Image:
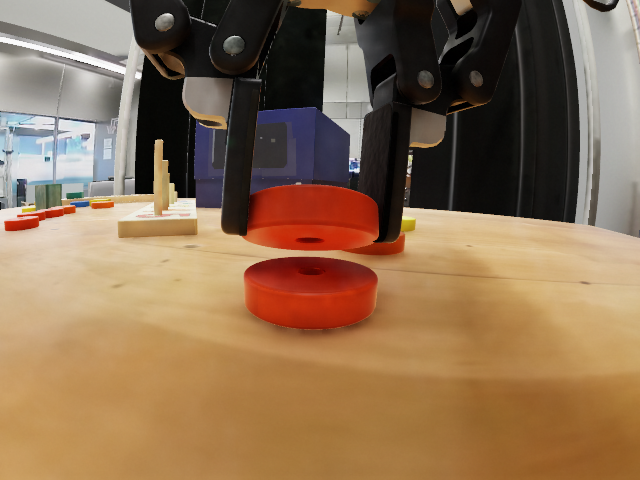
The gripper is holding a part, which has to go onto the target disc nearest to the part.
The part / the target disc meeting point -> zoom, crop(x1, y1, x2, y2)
crop(190, 140, 470, 420)
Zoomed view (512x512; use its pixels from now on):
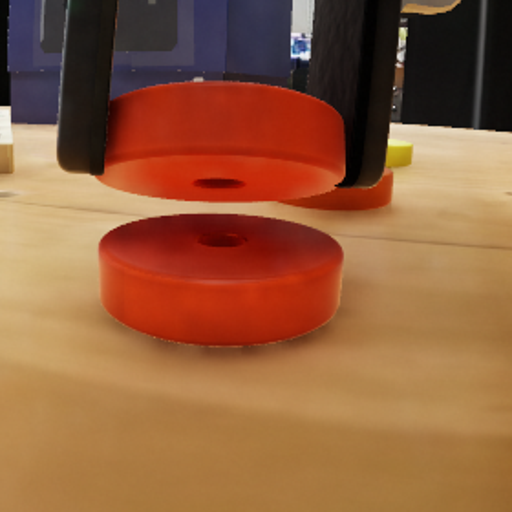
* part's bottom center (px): (218, 183)

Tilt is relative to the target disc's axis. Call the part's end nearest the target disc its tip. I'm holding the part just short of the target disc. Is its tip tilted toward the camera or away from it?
Toward the camera.

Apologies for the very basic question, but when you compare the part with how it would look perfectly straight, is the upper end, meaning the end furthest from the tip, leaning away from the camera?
Yes
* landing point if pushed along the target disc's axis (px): (216, 241)
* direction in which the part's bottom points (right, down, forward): [-0.01, 0.98, -0.19]
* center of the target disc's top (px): (221, 239)
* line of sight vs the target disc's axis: 74 degrees
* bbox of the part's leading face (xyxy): [92, 153, 345, 203]
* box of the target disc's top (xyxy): [98, 211, 343, 281]
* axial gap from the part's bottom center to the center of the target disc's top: 8.7 mm
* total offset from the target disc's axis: 1.1 mm
